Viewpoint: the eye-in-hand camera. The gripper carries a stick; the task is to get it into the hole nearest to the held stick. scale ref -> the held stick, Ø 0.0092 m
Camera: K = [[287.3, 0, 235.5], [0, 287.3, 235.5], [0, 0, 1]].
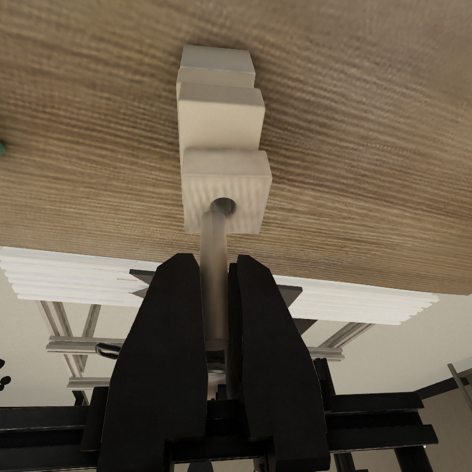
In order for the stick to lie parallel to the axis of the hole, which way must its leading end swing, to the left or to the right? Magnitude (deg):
0°
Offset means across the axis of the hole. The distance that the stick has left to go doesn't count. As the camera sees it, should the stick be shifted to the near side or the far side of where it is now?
the near side
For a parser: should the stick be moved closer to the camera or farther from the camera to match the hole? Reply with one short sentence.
It should be moved closer to the camera.
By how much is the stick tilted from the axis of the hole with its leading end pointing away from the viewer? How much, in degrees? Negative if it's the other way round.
-1
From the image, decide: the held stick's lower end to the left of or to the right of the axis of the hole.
left
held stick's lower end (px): (213, 218)
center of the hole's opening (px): (223, 208)
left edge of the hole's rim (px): (210, 208)
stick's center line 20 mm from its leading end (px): (213, 261)
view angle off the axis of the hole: 43°
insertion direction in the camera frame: [-0.06, -0.75, 0.65]
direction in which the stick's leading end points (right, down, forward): [-0.06, -0.76, 0.65]
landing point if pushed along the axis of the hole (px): (213, 218)
